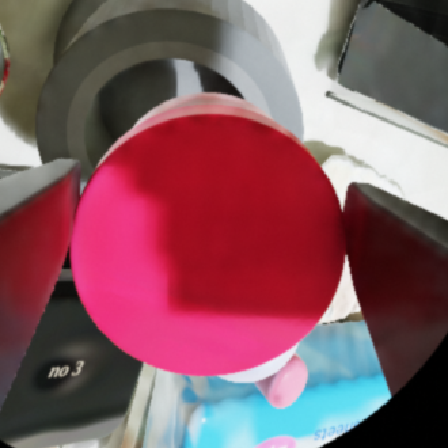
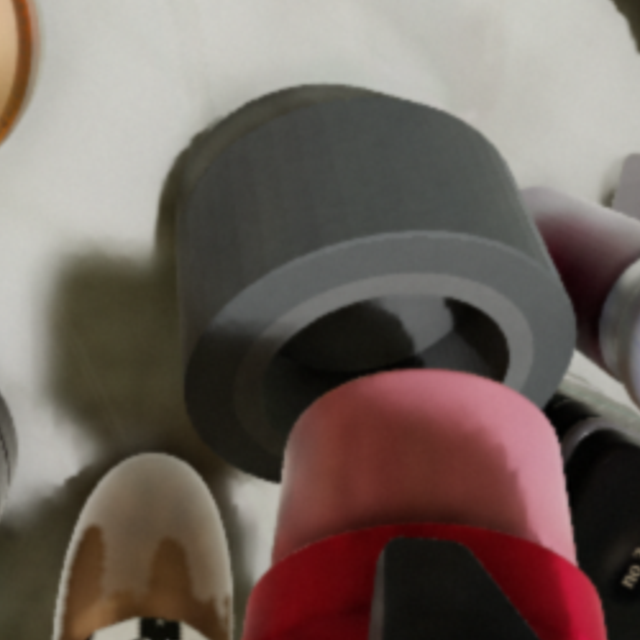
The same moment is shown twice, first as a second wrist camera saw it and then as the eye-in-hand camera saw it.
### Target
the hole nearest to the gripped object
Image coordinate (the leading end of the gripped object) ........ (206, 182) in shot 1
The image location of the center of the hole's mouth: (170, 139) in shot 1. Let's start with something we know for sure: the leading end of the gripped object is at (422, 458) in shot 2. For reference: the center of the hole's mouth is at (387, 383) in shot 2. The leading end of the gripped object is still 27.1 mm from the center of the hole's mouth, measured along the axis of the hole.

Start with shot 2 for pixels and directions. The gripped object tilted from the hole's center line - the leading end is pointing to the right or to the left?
Right
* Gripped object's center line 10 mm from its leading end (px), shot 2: (422, 504)
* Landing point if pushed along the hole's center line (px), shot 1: (208, 136)
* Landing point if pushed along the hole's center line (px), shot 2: (393, 347)
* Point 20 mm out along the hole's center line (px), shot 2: (407, 462)
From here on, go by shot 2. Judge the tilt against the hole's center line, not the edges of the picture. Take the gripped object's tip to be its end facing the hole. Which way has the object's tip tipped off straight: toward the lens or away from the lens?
Away from the lens, by 6°.
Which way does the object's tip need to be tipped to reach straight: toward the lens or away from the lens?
Toward the lens, by 6°.
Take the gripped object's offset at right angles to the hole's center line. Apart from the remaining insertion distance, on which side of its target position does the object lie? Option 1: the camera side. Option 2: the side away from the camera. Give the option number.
1
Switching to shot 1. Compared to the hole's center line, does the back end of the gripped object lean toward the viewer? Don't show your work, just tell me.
Yes
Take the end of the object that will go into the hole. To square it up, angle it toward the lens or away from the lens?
Toward the lens
